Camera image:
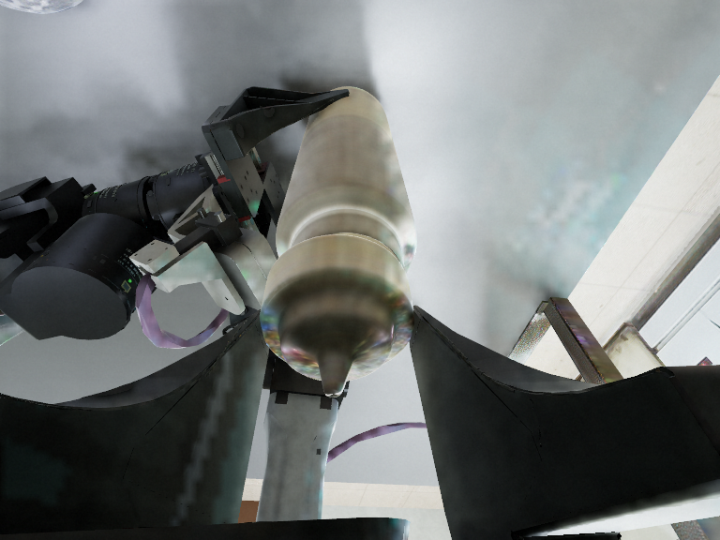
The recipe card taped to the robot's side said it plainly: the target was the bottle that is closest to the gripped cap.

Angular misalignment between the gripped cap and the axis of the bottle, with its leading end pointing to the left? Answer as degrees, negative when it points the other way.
1
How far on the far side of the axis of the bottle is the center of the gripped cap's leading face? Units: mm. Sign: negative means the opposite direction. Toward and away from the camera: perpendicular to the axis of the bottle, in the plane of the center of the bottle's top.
-2.6
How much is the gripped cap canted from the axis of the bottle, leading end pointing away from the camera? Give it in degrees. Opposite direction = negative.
0
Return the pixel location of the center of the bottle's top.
(346,280)
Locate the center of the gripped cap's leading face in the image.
(338,292)
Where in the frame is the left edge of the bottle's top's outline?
(286,279)
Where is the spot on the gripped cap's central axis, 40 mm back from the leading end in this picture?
(337,373)
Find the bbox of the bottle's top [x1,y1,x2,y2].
[287, 230, 405, 321]
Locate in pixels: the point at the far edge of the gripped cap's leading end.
(337,339)
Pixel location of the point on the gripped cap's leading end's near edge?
(339,233)
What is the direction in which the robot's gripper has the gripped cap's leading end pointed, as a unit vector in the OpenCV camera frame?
[-0.04, -0.63, 0.78]
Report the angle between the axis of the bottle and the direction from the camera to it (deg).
40°
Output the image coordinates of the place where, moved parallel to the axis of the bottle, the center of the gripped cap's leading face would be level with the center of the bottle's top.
(338,276)
